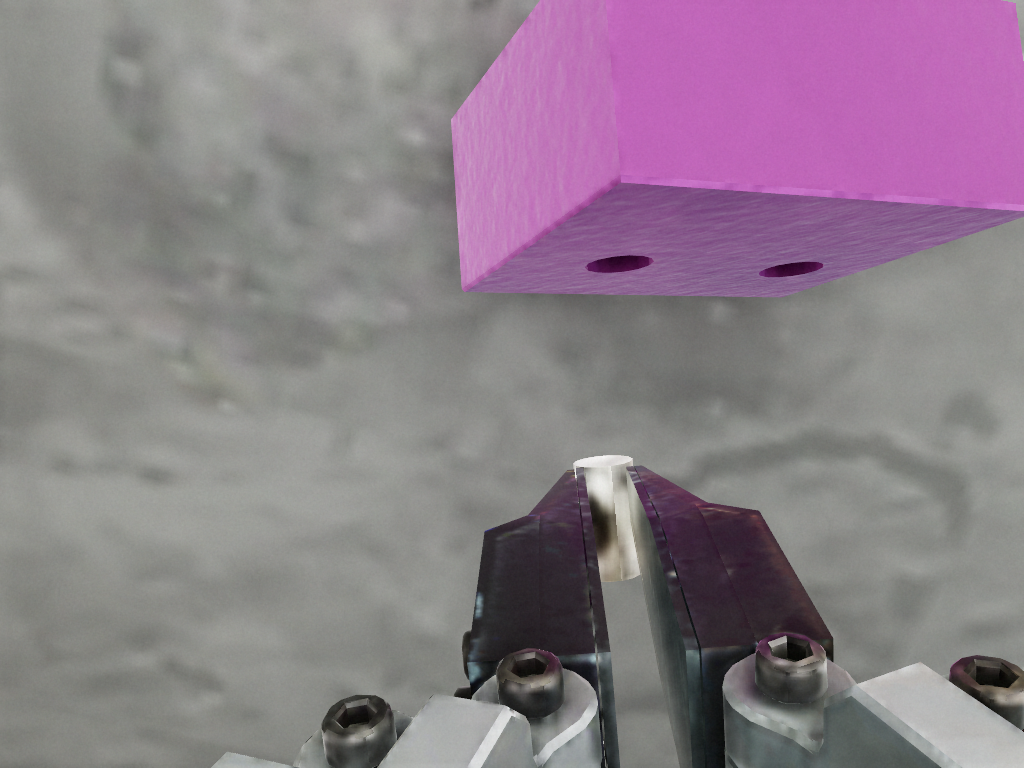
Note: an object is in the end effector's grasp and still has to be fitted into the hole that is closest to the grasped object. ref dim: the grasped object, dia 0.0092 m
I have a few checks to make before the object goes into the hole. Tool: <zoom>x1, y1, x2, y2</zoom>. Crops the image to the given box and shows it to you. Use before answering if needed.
<zoom>330, 70, 880, 620</zoom>
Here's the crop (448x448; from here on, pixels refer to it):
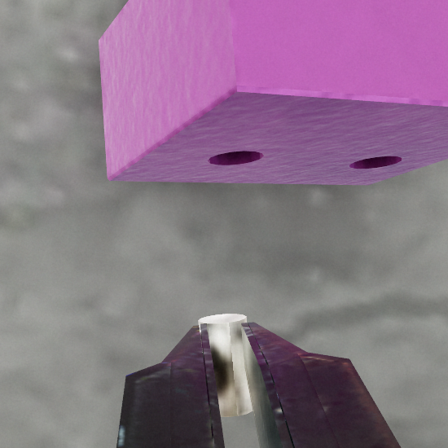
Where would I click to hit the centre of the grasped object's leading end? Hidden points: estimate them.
(222, 318)
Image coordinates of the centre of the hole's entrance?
(235, 158)
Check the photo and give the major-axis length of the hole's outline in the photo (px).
56
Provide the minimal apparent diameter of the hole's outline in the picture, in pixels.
13
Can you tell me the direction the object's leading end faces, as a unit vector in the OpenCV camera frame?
[-0.10, -0.99, -0.09]
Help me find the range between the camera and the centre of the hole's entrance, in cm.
13.3 cm
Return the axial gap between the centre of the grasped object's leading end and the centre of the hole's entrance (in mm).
29.1
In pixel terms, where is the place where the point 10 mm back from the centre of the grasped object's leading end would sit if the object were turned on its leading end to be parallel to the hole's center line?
(226, 371)
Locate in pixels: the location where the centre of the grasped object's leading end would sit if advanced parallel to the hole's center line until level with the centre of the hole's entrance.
(210, 168)
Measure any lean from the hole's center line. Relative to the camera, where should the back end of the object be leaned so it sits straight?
Toward the camera
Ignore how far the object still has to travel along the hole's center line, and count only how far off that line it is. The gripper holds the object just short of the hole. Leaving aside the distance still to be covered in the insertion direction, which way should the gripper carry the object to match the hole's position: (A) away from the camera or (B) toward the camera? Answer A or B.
B
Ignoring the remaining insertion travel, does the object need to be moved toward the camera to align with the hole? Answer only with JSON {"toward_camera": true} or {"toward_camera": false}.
{"toward_camera": true}
